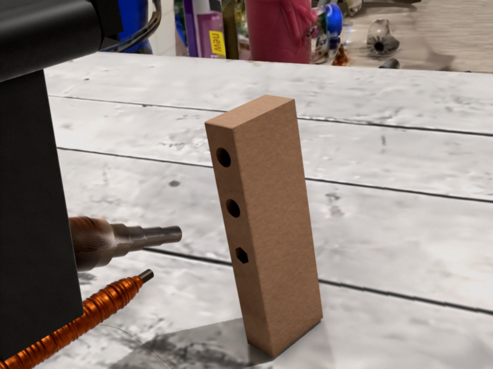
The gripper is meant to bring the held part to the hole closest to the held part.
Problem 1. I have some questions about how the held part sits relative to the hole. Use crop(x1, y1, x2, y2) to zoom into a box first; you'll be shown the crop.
crop(100, 120, 280, 300)
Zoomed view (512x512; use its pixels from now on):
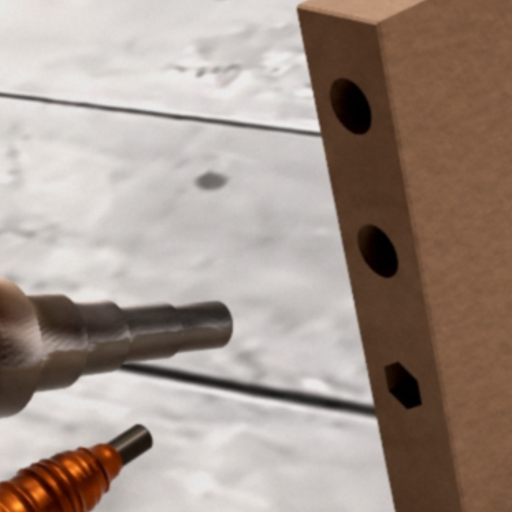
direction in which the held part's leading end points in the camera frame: [0.65, -0.02, 0.76]
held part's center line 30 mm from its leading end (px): [17, 345]
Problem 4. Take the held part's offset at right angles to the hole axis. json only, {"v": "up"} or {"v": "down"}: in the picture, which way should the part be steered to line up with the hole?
{"v": "down"}
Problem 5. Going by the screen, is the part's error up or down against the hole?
The error is up on the screen.
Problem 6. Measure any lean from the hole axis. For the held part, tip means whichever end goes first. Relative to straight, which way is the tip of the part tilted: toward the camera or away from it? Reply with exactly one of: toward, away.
away
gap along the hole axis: 26.1 mm
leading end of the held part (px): [220, 324]
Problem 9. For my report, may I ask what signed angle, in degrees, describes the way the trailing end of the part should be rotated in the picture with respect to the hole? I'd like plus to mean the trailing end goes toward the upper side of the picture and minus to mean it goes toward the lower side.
-17°
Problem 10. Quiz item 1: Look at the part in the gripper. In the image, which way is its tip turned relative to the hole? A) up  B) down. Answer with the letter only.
B
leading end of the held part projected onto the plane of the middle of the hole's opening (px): [377, 235]
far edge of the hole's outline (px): [363, 259]
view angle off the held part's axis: 47 deg
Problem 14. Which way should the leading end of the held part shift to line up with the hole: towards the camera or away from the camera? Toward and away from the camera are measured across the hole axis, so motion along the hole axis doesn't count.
away
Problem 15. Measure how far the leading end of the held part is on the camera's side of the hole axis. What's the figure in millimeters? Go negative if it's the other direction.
1.8
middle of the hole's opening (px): [377, 251]
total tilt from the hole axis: 24 deg
